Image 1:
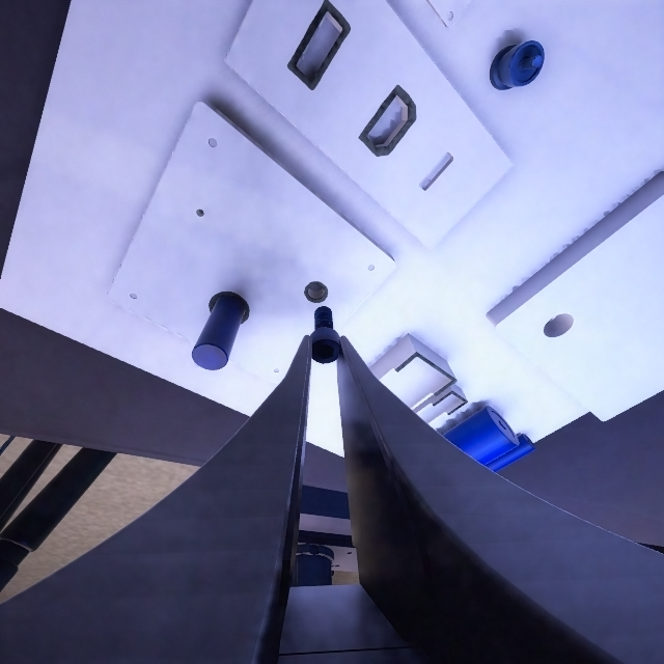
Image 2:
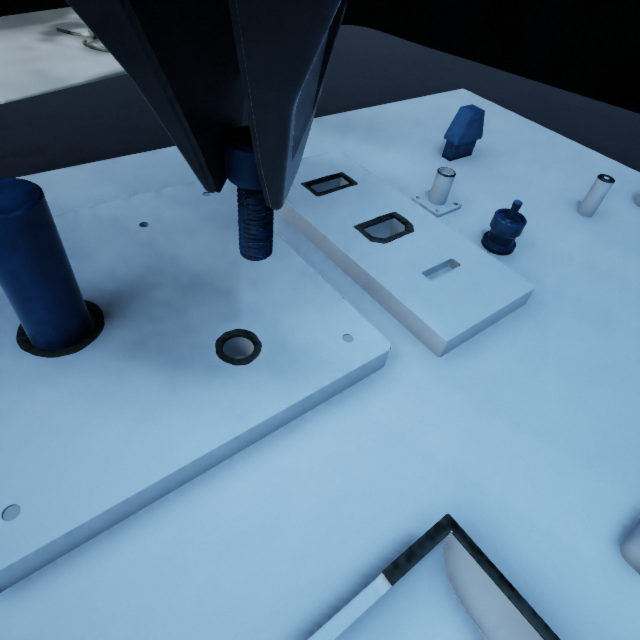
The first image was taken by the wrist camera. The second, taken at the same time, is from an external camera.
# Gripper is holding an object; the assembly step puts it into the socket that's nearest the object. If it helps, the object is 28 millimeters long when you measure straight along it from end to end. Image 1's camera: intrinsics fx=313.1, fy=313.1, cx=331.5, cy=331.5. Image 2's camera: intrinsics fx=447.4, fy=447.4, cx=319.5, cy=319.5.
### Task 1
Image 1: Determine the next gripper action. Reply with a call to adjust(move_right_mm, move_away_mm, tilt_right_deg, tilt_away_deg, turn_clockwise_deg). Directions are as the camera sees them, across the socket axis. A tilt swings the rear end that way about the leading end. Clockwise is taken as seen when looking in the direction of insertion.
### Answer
adjust(-3.1, 5.8, 0, -1, 0)
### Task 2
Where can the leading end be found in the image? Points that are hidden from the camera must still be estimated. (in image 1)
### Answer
(323, 312)
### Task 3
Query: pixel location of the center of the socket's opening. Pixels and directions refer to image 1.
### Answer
(316, 292)
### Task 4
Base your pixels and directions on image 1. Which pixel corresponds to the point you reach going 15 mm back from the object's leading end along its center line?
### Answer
(324, 332)
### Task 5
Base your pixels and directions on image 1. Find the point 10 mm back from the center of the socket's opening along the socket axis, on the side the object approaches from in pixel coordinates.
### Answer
(316, 301)
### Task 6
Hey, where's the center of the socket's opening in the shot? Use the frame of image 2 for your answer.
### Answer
(238, 346)
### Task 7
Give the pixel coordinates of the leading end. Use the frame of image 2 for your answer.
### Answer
(256, 250)
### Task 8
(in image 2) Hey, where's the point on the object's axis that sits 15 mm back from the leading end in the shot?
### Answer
(255, 196)
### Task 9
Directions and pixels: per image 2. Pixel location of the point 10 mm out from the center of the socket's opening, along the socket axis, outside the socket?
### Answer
(237, 322)
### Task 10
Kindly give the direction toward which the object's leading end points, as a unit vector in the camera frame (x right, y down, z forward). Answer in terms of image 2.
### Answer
[-0.10, 0.68, 0.73]
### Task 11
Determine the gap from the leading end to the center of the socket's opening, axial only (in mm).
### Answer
30.9
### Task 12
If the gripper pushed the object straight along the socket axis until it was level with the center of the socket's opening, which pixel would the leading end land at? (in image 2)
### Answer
(255, 334)
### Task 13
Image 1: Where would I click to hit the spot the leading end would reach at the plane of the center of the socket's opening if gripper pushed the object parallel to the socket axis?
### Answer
(321, 282)
